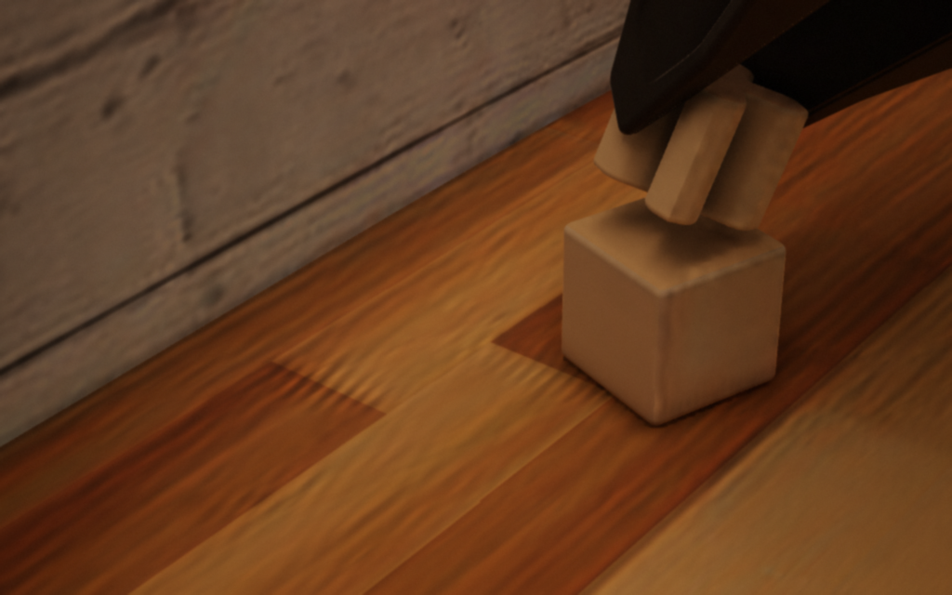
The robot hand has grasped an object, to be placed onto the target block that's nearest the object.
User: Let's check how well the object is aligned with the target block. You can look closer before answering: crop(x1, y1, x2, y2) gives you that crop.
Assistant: crop(450, 30, 890, 470)
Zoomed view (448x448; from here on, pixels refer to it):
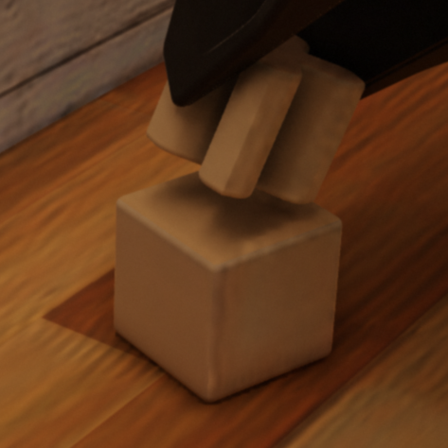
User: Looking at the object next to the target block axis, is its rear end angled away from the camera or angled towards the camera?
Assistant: away
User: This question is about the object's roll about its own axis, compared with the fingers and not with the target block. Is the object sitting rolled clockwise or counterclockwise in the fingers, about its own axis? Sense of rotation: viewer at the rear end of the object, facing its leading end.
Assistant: counterclockwise
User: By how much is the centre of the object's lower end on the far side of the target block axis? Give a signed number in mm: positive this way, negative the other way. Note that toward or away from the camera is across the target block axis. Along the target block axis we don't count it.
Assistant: 0
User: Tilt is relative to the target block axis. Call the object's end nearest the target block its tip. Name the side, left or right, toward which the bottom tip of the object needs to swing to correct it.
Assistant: right
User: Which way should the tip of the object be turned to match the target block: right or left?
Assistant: Right
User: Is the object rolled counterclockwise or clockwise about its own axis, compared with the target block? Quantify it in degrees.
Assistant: 0°
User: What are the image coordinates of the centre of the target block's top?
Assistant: [228, 206]
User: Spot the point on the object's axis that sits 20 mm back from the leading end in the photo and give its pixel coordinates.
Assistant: [271, 70]
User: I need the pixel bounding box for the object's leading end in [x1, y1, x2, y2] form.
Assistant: [135, 133, 322, 208]
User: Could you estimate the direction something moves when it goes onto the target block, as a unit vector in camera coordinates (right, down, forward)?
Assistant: [0.01, 0.86, 0.52]
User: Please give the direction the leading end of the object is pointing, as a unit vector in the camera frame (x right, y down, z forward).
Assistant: [-0.34, 0.87, 0.36]
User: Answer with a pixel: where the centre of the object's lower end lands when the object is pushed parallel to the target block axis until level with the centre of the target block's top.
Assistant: [227, 205]
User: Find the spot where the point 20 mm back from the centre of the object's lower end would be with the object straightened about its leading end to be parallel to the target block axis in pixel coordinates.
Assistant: [234, 70]
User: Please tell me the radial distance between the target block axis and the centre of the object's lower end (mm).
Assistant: 0 mm
